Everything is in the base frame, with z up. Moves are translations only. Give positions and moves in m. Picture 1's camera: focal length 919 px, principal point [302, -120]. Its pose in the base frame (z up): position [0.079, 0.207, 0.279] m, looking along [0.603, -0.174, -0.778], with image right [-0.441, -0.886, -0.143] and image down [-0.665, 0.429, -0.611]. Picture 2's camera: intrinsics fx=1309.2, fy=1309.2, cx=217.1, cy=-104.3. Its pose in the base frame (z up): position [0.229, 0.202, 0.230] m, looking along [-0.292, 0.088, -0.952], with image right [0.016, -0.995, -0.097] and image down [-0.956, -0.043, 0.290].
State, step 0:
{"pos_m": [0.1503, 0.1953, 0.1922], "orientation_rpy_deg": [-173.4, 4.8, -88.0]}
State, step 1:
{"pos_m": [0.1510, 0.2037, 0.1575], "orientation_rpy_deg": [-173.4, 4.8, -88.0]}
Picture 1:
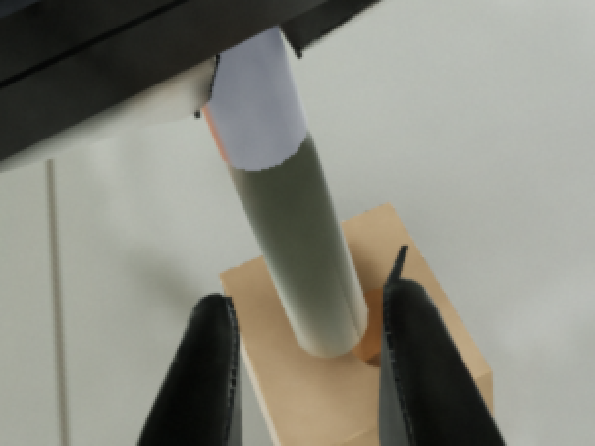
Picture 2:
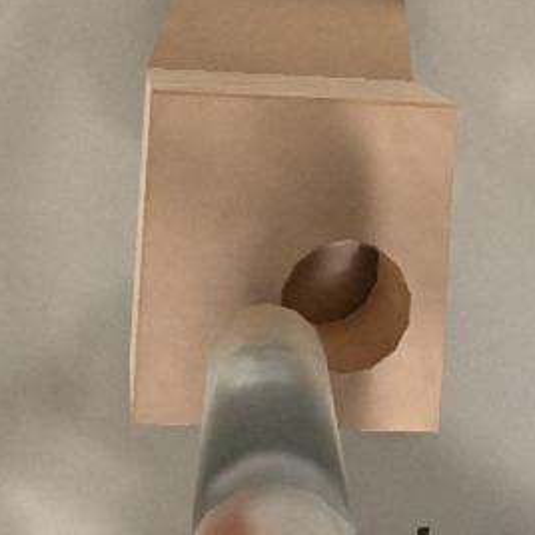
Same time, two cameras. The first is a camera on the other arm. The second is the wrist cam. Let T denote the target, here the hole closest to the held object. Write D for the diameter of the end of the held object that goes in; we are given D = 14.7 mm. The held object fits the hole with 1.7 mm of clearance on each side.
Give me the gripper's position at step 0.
[0.1503, 0.1953, 0.1922]
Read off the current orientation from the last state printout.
[-173.4, 4.8, -88.0]
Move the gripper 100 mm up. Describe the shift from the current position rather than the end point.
[0.0000, 0.0000, 0.1000]
